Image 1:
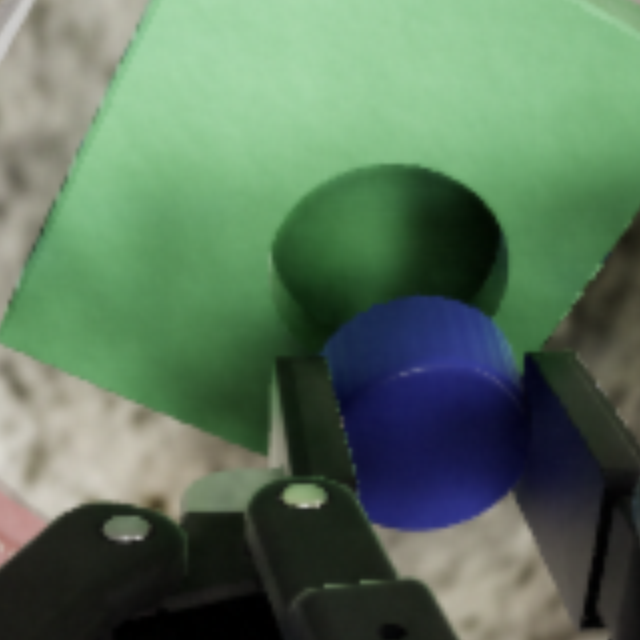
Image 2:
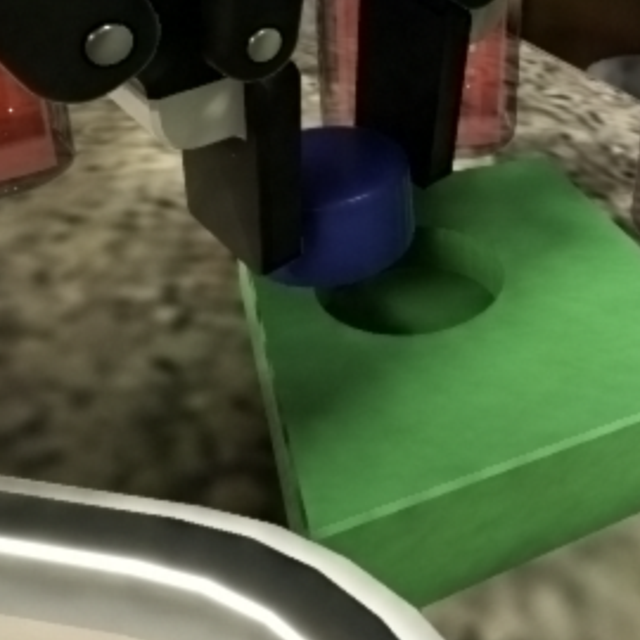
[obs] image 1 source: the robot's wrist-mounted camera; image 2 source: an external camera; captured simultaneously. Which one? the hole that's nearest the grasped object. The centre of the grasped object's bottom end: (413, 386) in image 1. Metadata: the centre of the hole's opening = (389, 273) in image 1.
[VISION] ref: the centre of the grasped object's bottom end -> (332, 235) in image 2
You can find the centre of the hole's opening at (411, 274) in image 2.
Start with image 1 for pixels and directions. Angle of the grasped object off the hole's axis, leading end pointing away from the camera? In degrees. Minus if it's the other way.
0.9

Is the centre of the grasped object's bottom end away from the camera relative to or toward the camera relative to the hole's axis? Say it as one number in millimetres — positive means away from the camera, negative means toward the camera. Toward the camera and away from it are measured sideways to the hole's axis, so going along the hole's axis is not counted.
18

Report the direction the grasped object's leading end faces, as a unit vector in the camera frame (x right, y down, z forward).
[0.01, -0.43, 0.90]

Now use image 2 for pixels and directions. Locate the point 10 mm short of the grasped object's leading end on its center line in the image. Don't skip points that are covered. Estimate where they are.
(327, 191)

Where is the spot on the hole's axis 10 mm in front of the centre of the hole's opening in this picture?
(411, 228)

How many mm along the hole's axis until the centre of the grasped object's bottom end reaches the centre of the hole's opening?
3 mm

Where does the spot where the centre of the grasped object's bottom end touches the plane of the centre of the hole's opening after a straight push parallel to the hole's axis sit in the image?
(332, 250)

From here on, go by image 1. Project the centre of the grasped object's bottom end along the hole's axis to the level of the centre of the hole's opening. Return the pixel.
(412, 372)

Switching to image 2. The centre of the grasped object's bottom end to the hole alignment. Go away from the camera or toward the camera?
toward
